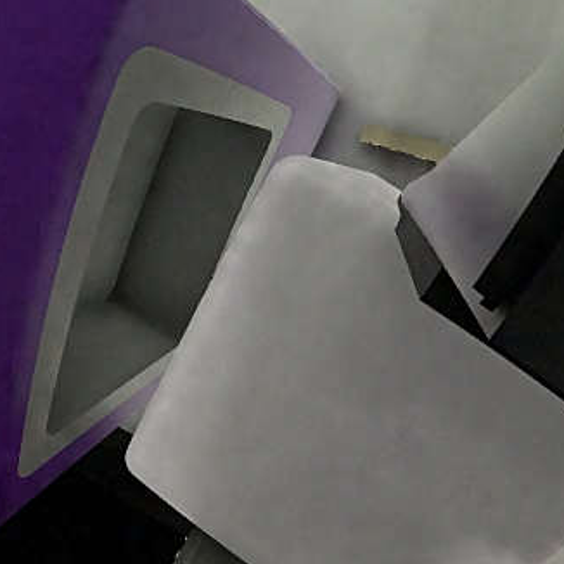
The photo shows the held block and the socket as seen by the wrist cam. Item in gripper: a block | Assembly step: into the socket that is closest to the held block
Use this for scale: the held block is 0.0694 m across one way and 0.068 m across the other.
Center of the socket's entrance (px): [170, 262]
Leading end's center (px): [255, 294]
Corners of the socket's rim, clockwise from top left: [141, 98], [275, 131], [185, 340], [42, 443]
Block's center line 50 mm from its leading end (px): [439, 426]
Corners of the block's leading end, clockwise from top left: [275, 149], [361, 170], [245, 361], [116, 461]
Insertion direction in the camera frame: [-0.86, -0.49, 0.13]
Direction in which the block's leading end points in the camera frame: [-0.80, -0.58, 0.16]
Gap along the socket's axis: 21 mm
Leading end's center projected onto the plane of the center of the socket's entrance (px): [176, 251]
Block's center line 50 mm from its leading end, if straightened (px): [450, 405]
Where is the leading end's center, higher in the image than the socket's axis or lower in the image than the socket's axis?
Higher
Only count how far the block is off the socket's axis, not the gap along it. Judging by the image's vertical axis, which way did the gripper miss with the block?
Up
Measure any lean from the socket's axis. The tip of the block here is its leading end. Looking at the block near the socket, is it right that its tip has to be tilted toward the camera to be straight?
Yes
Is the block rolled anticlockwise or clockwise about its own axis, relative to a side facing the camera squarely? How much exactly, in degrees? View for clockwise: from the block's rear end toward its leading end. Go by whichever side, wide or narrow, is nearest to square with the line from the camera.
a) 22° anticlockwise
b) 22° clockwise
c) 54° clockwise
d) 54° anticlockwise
a
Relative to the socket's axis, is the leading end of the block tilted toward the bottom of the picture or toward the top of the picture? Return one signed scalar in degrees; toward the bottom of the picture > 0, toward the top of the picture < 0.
-6
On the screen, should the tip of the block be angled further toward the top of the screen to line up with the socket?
No
